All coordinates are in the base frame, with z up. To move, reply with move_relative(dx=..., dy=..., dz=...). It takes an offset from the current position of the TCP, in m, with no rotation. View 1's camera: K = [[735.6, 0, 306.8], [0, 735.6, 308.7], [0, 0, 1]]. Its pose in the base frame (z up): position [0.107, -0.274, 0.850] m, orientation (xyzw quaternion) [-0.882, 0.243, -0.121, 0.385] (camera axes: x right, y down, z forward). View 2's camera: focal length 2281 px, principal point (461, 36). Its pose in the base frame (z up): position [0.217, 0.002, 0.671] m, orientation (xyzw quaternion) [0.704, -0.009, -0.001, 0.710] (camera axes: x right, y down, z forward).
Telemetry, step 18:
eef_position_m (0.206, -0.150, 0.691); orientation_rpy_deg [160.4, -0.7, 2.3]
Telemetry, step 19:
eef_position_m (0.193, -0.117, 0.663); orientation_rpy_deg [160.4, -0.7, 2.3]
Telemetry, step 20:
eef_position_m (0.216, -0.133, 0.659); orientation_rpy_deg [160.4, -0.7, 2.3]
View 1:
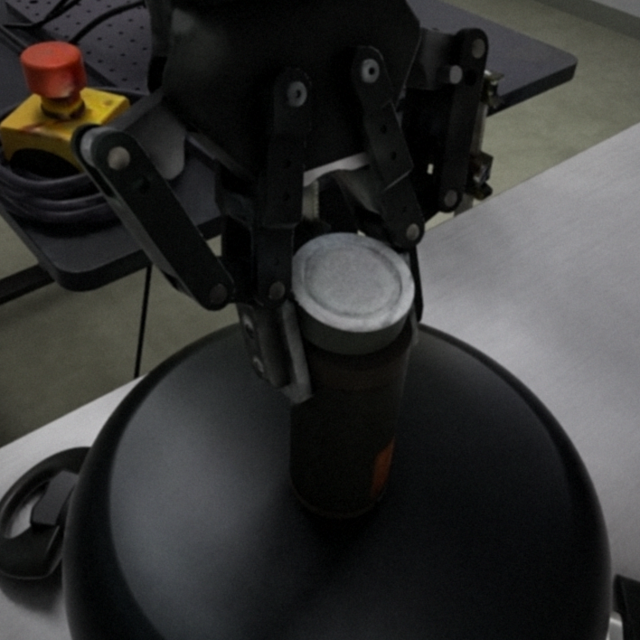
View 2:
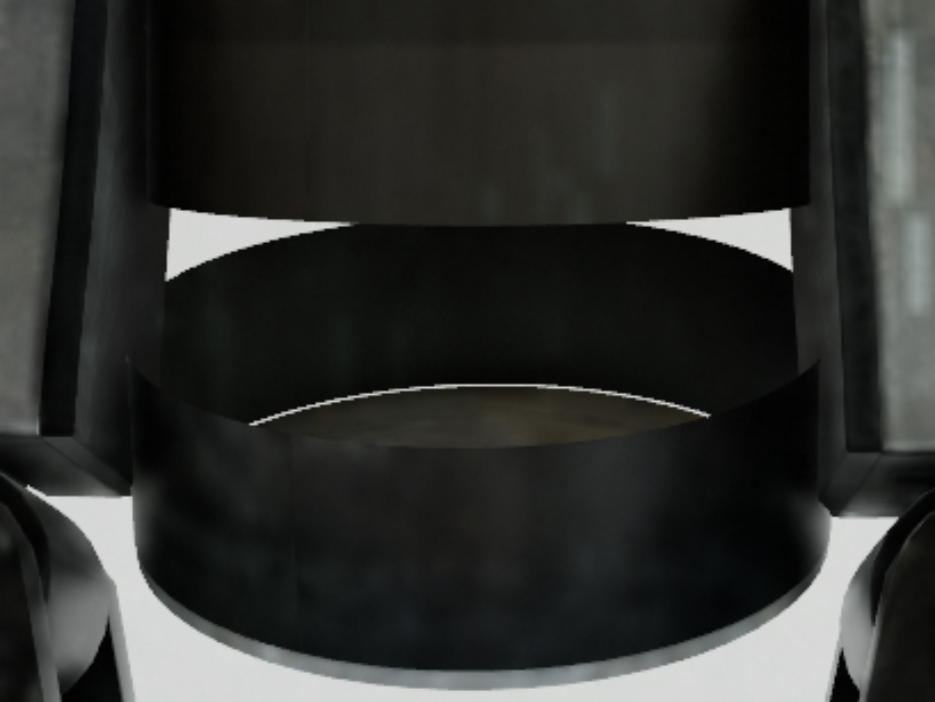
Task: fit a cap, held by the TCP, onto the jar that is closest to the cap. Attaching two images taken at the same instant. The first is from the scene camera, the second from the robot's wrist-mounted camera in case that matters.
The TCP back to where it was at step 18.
move_relative(dx=-0.010, dy=-0.017, dz=0.032)
